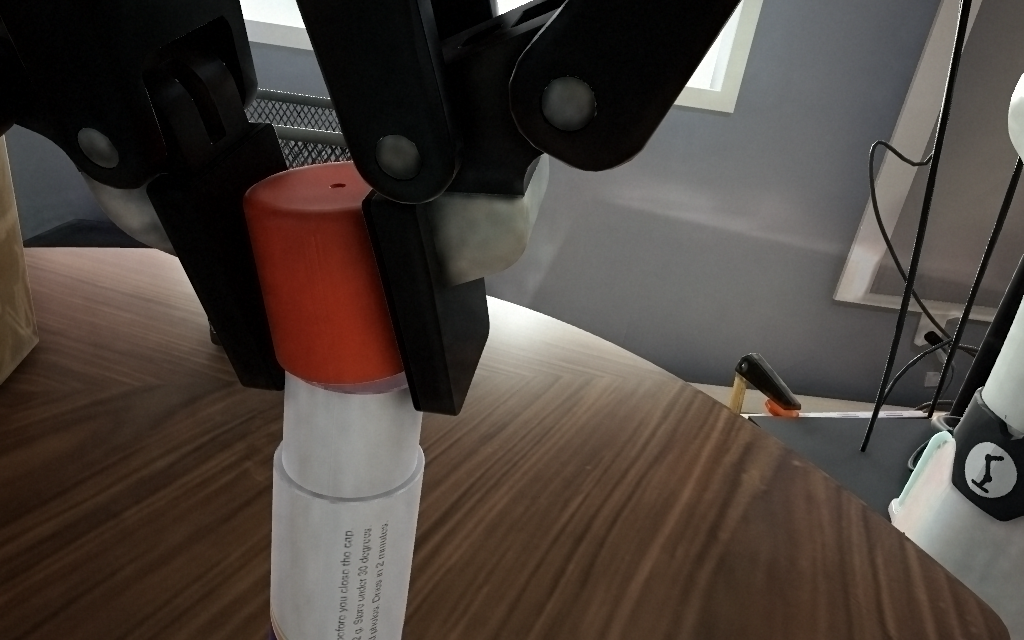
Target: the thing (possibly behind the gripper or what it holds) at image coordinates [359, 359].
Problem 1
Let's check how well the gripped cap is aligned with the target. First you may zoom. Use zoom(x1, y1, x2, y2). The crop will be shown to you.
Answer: zoom(250, 150, 580, 480)
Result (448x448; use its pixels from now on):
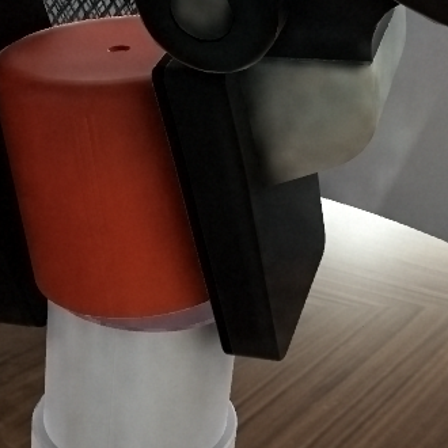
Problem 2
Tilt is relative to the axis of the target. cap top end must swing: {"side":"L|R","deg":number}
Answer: {"side":"R","deg":11}
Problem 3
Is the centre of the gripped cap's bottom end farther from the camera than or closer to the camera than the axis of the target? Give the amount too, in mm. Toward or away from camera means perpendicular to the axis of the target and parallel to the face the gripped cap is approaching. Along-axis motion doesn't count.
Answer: closer, 0.4 mm
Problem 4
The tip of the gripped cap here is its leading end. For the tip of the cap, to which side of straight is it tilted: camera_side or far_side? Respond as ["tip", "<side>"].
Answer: ["tip", "far_side"]
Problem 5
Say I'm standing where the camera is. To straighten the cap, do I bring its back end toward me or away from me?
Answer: Away
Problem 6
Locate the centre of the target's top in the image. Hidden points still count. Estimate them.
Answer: (148, 284)
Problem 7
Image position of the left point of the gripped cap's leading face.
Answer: (36, 267)
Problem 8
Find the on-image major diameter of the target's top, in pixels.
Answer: 193 px
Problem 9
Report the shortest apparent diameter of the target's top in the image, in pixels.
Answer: 86 px
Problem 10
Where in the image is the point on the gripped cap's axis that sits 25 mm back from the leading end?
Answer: (120, 55)
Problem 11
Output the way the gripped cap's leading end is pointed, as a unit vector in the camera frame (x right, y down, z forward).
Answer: [0.02, 0.87, 0.49]
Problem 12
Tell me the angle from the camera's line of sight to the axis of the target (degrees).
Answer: 63°
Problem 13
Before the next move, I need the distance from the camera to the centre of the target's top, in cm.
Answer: 11.1 cm
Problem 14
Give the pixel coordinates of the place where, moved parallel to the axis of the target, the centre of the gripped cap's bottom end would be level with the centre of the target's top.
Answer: (148, 285)
